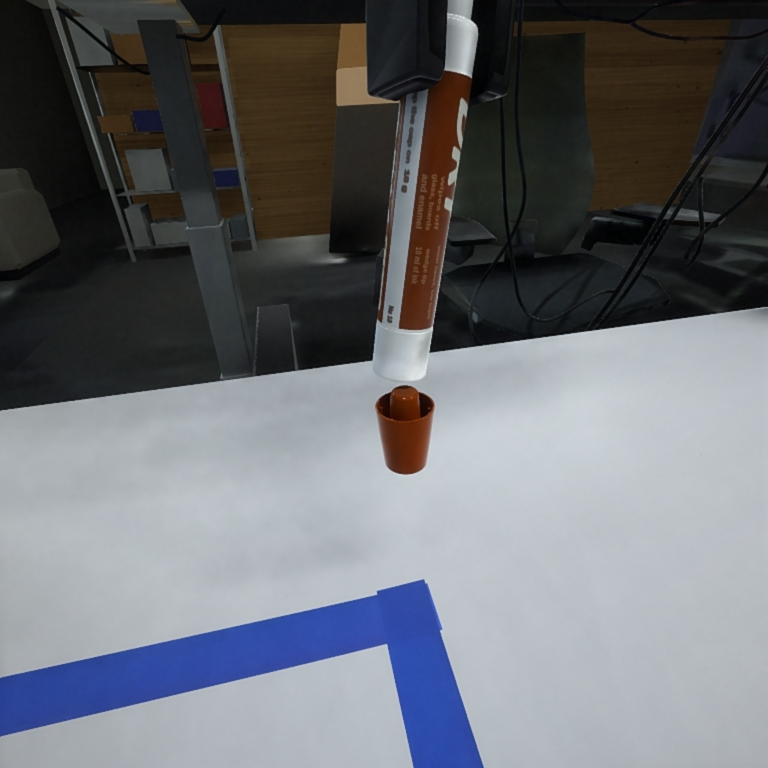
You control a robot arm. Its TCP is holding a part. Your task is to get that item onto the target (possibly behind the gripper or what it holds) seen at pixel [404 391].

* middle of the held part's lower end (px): (398, 370)
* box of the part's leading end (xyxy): [372, 360, 425, 382]
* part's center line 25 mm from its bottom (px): (408, 296)
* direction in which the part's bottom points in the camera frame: [-0.10, 0.89, 0.43]
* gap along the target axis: 3 mm
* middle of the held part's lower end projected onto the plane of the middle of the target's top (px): (398, 377)
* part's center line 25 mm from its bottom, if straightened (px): (396, 298)
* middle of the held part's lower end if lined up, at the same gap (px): (404, 384)

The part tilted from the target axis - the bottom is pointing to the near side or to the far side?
near side

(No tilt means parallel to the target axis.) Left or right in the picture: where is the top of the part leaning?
Right

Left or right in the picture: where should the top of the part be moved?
Left

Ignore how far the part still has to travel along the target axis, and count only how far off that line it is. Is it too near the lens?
No
